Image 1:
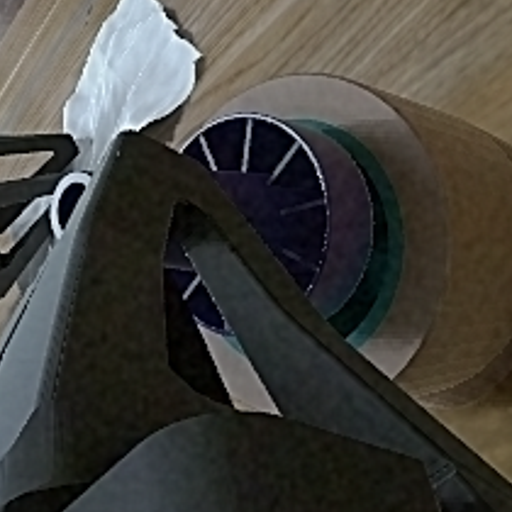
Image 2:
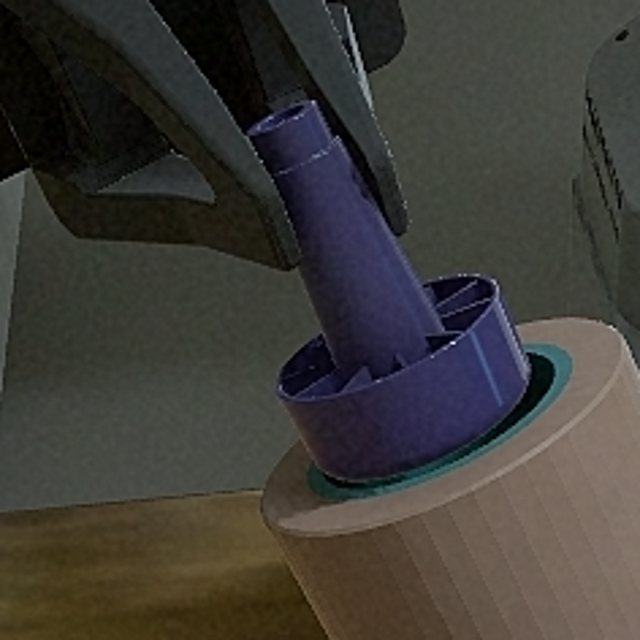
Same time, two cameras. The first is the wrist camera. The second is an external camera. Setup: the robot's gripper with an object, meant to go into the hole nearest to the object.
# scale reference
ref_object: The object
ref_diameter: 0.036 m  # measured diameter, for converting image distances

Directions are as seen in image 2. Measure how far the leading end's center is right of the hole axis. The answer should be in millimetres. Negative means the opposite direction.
-1.8
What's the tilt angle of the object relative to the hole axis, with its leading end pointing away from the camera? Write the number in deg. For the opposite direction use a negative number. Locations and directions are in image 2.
1
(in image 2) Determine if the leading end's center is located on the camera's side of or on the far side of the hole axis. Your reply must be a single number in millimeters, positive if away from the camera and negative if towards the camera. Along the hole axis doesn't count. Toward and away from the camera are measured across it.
-2.2
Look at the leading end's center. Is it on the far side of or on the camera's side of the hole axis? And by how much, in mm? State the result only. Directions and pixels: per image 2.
camera's side, 2.2 mm
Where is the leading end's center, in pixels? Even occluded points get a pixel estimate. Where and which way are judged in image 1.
(291, 229)
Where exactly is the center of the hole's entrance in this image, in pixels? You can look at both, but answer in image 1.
(290, 245)
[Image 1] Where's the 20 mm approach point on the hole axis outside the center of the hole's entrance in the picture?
(218, 241)
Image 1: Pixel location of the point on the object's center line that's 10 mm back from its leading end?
(256, 226)
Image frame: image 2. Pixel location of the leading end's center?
(427, 424)
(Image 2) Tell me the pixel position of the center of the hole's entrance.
(437, 418)
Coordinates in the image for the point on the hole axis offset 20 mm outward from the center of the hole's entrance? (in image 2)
(381, 302)
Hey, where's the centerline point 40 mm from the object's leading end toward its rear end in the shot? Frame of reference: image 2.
(311, 182)
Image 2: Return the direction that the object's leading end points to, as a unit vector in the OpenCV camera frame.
[0.40, 0.80, 0.44]
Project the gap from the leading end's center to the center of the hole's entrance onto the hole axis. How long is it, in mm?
0.7 mm
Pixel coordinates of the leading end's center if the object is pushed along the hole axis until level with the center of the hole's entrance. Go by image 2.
(429, 428)
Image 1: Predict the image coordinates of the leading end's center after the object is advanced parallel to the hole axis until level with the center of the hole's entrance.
(293, 229)
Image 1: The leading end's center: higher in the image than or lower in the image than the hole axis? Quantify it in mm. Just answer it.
higher, 2.8 mm
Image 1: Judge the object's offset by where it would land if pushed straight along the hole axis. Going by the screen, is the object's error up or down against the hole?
The error is up on the screen.
